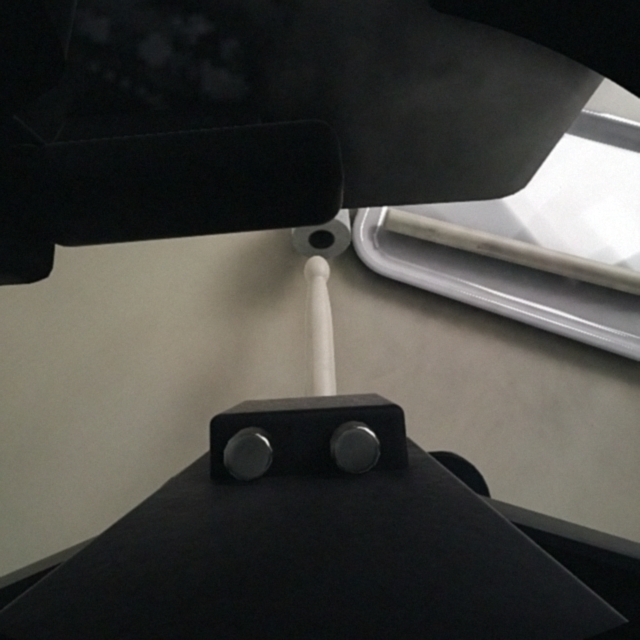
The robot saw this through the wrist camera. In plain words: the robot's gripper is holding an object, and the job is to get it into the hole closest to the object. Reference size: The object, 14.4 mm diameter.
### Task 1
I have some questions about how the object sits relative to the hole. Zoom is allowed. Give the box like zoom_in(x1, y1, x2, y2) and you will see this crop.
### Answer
zoom_in(240, 170, 390, 320)
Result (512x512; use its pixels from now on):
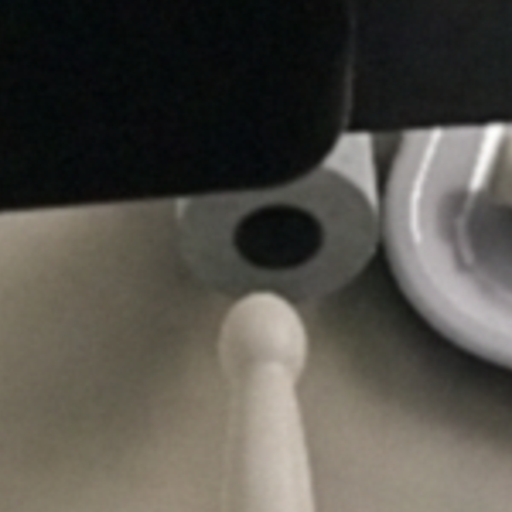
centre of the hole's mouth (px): [278, 238]
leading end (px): [261, 301]
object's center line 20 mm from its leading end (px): [264, 396]
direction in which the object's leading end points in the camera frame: [-0.03, -0.86, 0.50]
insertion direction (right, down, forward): [-0.04, -0.86, 0.51]
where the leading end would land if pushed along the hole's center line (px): [258, 240]
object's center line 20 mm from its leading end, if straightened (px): [264, 395]
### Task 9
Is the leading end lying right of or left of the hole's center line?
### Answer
left
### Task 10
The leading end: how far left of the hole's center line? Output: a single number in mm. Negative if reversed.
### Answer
3.6
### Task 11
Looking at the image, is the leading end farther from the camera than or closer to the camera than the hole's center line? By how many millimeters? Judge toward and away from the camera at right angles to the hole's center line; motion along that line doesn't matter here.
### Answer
0.2 mm farther
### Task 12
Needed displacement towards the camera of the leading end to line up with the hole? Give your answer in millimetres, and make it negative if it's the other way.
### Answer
0.2
